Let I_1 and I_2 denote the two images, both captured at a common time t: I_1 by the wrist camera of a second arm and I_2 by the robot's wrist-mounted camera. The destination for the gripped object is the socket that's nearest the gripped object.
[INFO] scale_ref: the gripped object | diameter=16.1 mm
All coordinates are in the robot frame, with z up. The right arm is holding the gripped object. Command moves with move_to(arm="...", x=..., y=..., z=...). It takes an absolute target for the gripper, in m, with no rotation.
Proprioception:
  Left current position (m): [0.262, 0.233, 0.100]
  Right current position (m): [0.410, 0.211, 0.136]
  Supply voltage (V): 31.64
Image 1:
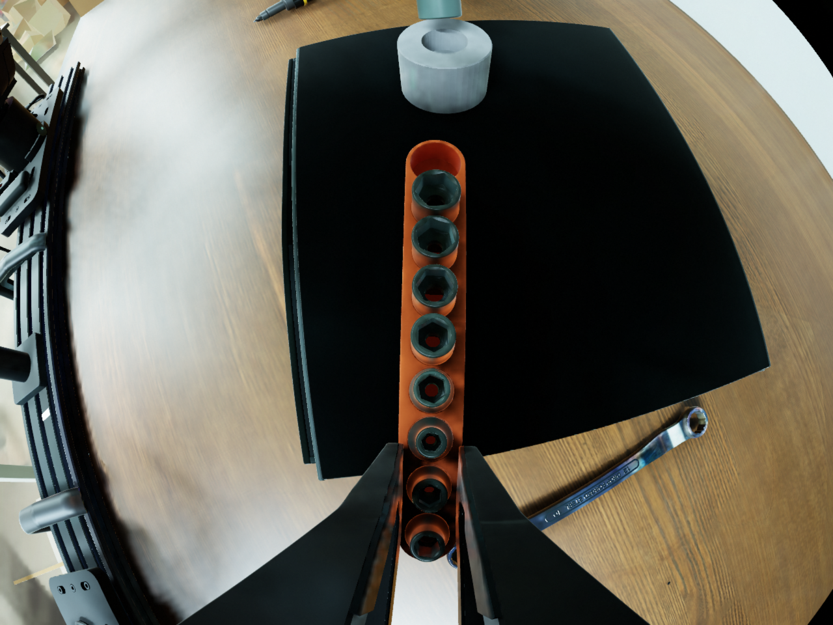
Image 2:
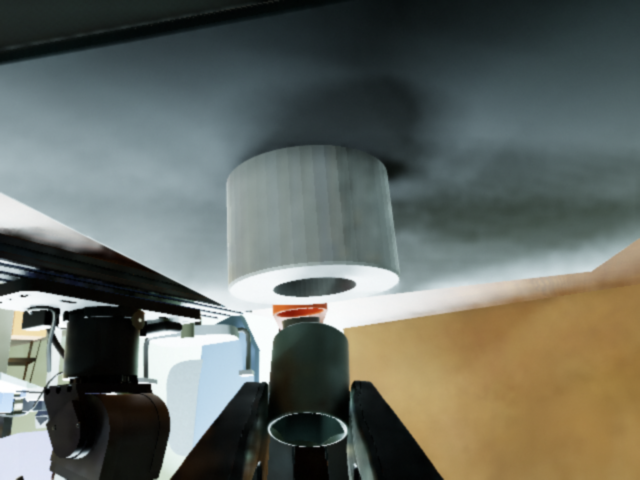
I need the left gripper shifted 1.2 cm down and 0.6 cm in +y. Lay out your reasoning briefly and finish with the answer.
Now at [0.262, 0.233, 0.100]
Move by [0.000, 0.006, -0.012]
x: 0.262 + 0.000 = 0.262
y: 0.233 + 0.006 = 0.239
z: 0.100 - 0.012 = 0.088
Final answer: move_to(arm="left", x=0.262, y=0.239, z=0.088)
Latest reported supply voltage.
31.64 V
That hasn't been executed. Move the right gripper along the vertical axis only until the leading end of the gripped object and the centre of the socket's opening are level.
move_to(arm="right", x=0.410, y=0.211, z=0.124)
